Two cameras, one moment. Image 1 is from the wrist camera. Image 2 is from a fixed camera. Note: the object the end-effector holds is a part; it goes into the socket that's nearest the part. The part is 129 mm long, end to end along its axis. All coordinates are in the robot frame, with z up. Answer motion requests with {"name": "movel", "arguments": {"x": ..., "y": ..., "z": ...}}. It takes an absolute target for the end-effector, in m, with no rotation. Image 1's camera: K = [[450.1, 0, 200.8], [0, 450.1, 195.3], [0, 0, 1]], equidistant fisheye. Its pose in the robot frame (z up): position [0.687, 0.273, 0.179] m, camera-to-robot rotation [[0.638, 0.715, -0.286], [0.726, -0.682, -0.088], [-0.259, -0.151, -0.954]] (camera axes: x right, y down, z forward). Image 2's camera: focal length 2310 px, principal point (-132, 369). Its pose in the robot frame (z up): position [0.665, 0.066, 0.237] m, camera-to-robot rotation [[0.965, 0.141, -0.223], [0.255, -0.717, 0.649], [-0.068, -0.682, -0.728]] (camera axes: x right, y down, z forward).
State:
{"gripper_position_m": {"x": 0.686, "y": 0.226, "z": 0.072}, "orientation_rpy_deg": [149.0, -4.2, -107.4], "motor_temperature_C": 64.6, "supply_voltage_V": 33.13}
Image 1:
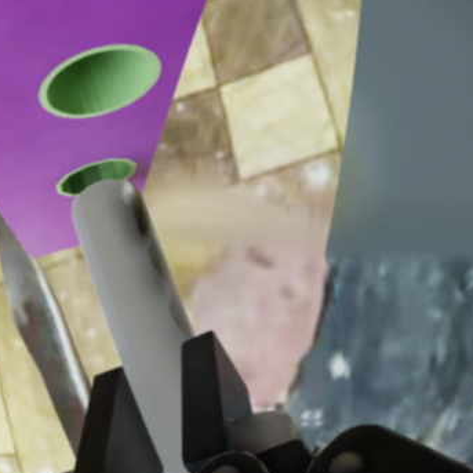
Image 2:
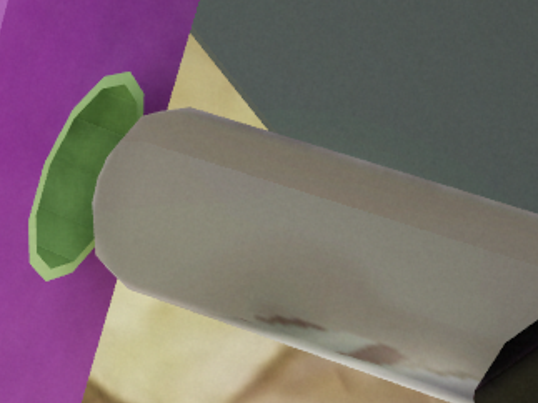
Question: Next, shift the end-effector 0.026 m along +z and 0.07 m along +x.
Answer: {"name": "movel", "arguments": {"x": 0.756, "y": 0.226, "z": 0.098}}

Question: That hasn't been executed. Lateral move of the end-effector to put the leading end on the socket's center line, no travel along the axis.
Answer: {"name": "movel", "arguments": {"x": 0.686, "y": 0.226, "z": 0.072}}
